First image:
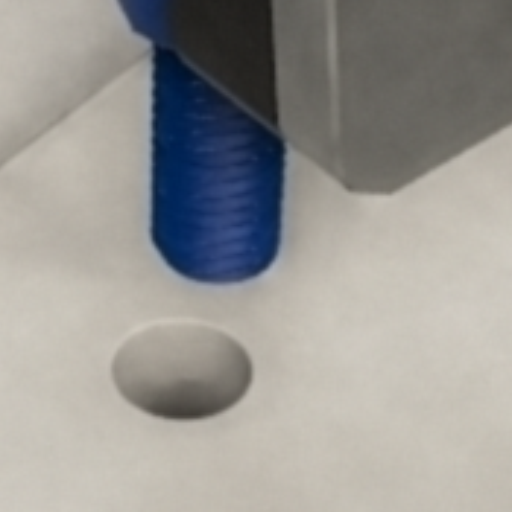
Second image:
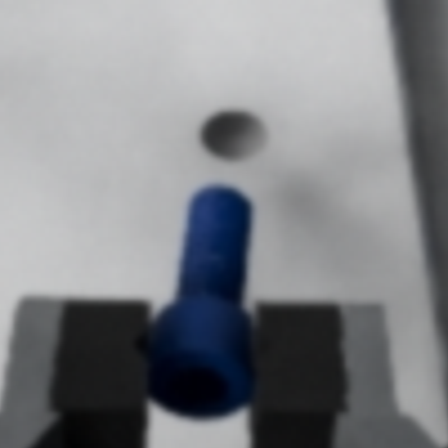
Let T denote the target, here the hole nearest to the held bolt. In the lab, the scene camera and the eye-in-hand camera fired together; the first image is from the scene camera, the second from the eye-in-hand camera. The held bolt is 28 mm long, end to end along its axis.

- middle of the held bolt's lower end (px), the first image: (215, 239)
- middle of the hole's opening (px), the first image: (181, 367)
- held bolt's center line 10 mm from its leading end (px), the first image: (219, 122)
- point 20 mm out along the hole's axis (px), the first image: (189, 139)
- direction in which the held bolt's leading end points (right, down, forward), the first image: [0.06, 0.70, 0.71]
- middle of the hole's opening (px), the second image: (235, 137)
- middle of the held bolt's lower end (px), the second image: (221, 206)
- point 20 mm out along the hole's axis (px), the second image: (223, 249)
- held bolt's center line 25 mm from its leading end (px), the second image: (201, 363)
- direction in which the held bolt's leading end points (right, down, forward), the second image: [0.02, -0.60, 0.80]
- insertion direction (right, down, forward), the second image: [0.01, -0.62, 0.79]
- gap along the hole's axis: 11 mm
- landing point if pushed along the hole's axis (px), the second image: (228, 145)
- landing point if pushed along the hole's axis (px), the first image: (209, 365)

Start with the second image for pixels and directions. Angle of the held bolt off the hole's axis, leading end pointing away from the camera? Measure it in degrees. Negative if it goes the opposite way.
1

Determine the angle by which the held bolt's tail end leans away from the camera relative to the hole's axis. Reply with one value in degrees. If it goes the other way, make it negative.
-1

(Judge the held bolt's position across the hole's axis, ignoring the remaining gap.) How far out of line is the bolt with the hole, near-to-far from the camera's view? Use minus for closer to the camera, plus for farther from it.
+2 mm

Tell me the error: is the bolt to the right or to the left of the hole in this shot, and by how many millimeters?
To the left, 1 millimeter

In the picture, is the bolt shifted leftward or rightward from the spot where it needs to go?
It's shifted leftward.
